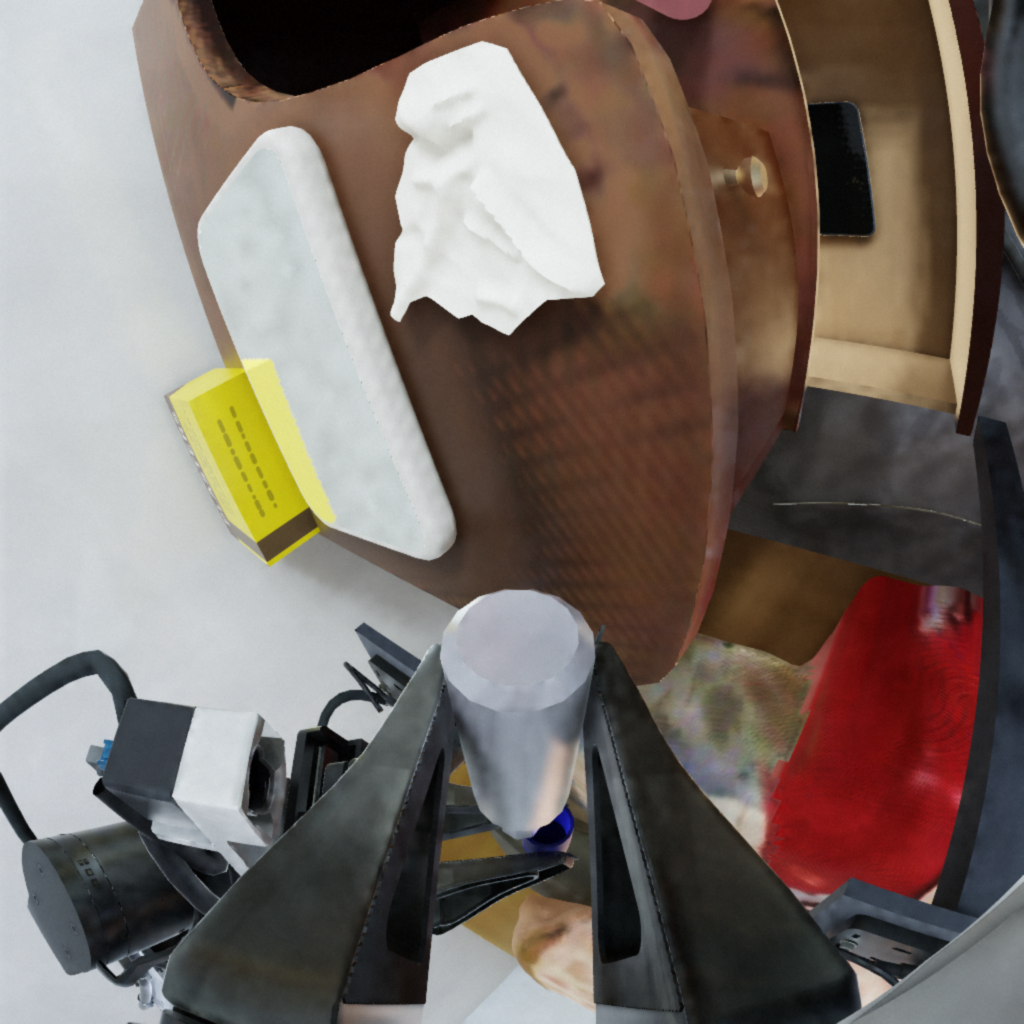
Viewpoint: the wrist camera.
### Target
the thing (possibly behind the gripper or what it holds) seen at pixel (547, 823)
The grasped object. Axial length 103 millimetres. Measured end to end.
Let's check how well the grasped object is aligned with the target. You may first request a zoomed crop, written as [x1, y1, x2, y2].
[400, 750, 580, 930]
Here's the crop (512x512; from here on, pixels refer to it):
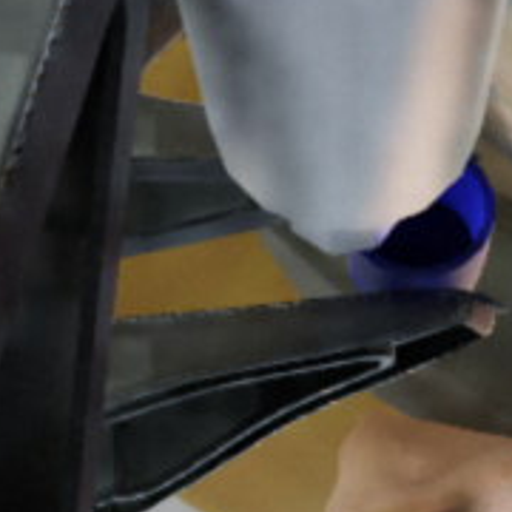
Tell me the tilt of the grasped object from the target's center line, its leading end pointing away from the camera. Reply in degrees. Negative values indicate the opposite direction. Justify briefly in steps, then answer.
If it were straight, the grasped object would be seen about 17° from end-on
It's seen about 17° from end-on
Its back end leans 17 - 17 = 0°
Answer: 0
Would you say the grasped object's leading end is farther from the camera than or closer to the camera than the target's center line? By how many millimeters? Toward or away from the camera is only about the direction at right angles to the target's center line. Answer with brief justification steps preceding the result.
Leading end at x=343, y=200, target at x=419, y=208
Gap along the axis ≈ 5.4 mm
Pushed straight in, it lands at x=344, y=213
Its miss has a component of 7.0 px closer to the camera
Scale that way ≈ 7.75 px/mm
Offset = 7.0 / 7.75 = 0.9 mm
Answer: 0.9 mm closer
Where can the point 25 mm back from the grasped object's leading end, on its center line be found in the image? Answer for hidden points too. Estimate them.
x=341, y=131
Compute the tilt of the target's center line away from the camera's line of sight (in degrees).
17
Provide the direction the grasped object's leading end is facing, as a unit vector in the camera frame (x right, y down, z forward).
[0.02, 0.77, 0.63]
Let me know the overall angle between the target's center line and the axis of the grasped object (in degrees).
0
